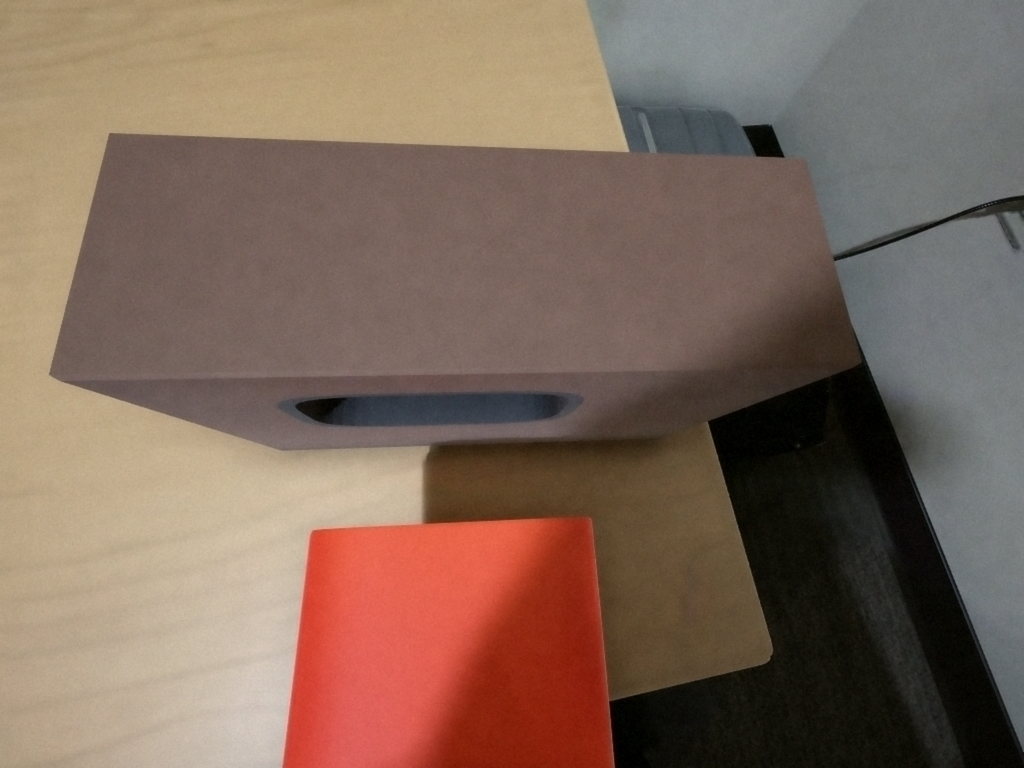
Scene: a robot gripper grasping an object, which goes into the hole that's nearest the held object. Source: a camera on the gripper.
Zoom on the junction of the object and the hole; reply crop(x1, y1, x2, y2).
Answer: crop(160, 138, 790, 768)
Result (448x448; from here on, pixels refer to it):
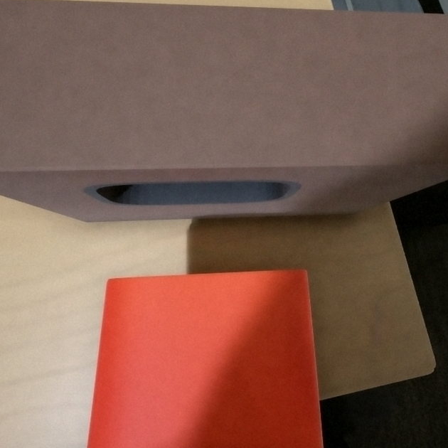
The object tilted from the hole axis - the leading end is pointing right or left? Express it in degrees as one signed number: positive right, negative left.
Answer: 1
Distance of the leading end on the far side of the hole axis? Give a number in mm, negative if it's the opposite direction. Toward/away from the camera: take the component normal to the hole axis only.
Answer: -2.0
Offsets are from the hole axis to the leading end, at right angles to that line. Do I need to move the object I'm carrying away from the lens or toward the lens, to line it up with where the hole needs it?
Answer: I need to move it away from the lens.
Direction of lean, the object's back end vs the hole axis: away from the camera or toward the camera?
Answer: toward
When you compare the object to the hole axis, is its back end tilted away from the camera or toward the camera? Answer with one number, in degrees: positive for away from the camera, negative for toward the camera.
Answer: -5
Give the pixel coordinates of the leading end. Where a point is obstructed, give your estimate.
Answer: (210, 274)
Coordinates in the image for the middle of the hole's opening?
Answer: (198, 194)
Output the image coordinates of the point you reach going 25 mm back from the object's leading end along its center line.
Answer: (209, 412)
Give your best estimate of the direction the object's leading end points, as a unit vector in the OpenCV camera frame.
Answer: [-0.04, -0.94, 0.35]
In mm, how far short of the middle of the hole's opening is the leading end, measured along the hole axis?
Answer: 18.2 mm
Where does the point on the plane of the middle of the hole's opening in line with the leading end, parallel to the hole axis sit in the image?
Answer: (209, 192)
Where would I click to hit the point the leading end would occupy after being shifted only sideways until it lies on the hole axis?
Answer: (198, 274)
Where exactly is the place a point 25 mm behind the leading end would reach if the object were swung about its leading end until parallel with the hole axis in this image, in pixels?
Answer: (212, 407)
